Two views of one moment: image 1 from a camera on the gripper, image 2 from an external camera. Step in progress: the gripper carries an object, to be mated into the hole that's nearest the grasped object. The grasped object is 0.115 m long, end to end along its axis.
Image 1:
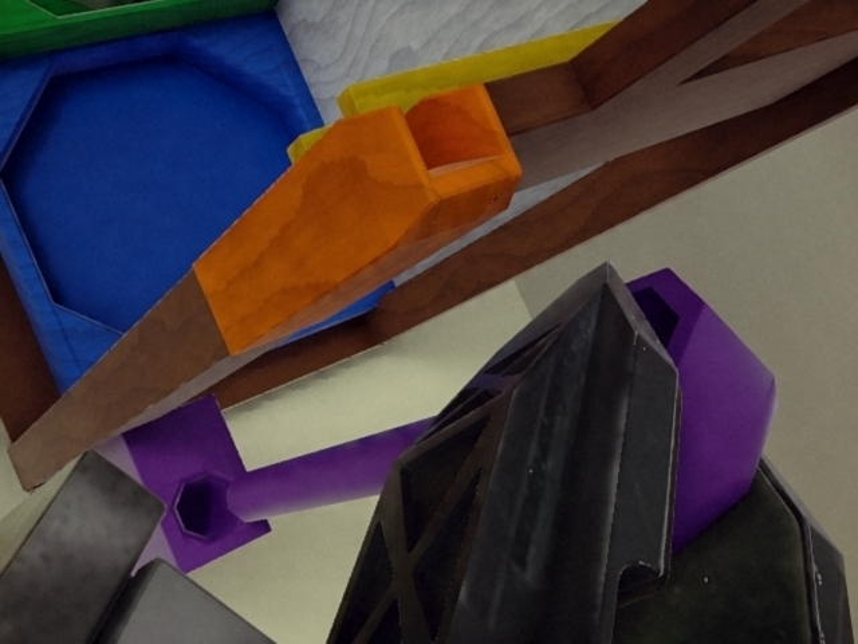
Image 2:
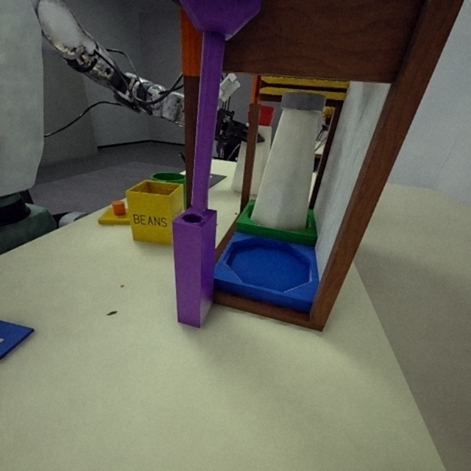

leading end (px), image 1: [243, 498]
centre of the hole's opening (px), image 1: [208, 505]
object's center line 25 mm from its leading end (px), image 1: [304, 483]
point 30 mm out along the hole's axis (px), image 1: [262, 489]
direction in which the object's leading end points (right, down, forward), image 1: [-0.56, 0.24, 0.79]
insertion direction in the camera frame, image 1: [-0.48, 0.24, 0.84]
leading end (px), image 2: [198, 209]
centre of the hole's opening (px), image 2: [193, 218]
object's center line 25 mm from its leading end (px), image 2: [202, 169]
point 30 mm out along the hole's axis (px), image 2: [192, 171]
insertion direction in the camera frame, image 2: [-0.09, 0.87, 0.48]
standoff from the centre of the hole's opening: 0.0073 m
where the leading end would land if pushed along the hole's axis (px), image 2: [198, 220]
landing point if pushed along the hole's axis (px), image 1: [231, 502]
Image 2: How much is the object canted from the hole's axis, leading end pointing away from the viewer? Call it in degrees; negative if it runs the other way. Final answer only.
4
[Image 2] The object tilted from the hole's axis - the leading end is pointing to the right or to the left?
left
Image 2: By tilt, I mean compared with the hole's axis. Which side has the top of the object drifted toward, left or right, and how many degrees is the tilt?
Right, 4°
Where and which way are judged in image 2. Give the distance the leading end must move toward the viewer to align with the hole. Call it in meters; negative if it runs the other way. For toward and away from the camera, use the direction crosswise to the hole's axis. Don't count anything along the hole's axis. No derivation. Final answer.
-0.0029
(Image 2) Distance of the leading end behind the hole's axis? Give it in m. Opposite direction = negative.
-0.0029
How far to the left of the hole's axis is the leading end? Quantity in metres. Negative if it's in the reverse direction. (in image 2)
-0.0036
